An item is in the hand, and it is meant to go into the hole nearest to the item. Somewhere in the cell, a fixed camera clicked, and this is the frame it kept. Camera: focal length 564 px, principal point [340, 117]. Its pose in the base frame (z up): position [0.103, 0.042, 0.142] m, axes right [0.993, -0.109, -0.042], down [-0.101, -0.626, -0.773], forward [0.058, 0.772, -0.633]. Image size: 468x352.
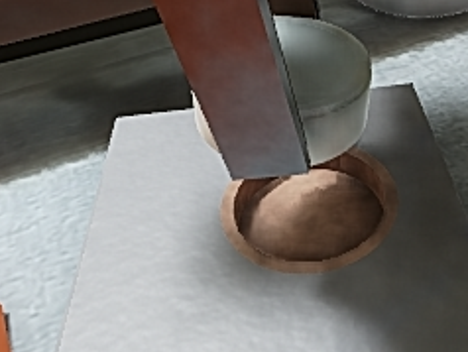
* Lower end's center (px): [282, 112]
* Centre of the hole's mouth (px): [309, 199]
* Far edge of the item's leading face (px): [277, 65]
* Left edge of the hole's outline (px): [233, 209]
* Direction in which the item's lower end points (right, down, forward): [-0.06, 0.77, 0.63]
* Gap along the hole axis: 3.18 cm
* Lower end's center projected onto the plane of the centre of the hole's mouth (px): [294, 201]
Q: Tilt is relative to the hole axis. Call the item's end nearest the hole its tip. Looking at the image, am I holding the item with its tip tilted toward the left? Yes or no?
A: Yes
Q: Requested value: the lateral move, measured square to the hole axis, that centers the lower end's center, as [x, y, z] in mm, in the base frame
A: [4.2, 0.1, 0.0]
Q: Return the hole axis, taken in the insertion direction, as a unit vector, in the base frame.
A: [0.00, 0.00, -1.00]
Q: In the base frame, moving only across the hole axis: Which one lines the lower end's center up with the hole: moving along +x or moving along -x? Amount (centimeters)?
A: 0.42 cm +x
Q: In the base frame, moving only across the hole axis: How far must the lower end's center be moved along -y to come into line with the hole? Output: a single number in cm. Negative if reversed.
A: -0.01
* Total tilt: 6 degrees
